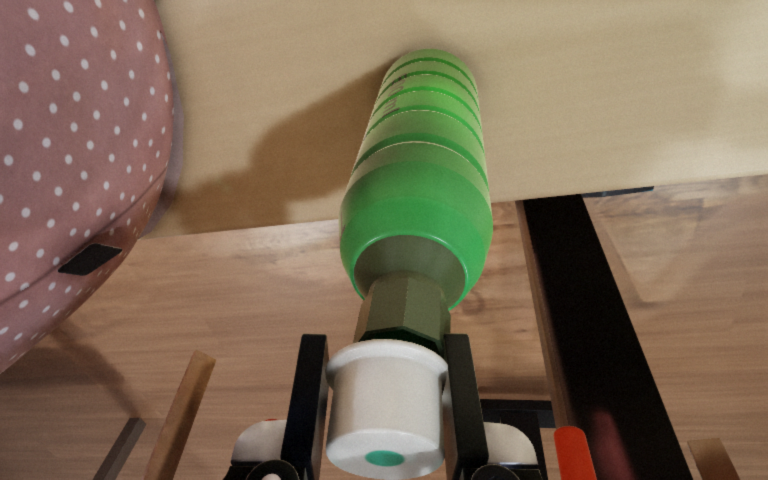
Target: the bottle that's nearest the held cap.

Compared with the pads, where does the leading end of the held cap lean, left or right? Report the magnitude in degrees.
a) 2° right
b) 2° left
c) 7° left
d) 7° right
a
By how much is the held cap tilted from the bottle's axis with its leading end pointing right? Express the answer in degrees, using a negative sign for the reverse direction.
-4
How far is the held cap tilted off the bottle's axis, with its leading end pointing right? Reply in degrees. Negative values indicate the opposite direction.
-4
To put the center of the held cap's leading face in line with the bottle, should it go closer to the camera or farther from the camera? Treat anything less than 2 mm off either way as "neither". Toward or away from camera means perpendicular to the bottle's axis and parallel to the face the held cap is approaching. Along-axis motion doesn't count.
neither
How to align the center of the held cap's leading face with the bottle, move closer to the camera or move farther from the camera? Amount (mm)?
1 mm closer
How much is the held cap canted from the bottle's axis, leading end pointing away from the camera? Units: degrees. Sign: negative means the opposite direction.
-5
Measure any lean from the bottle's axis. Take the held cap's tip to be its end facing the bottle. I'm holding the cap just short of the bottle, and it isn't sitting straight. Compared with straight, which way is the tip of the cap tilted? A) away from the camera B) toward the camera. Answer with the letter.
B
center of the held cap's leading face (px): (388, 374)
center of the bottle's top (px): (400, 358)
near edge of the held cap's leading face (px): (392, 337)
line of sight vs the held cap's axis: 60°
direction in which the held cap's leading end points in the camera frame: [0.05, -0.69, 0.72]
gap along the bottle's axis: 6 mm
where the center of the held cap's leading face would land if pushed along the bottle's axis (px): (390, 358)
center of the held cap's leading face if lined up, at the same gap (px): (398, 374)
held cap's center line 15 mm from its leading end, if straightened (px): (381, 422)
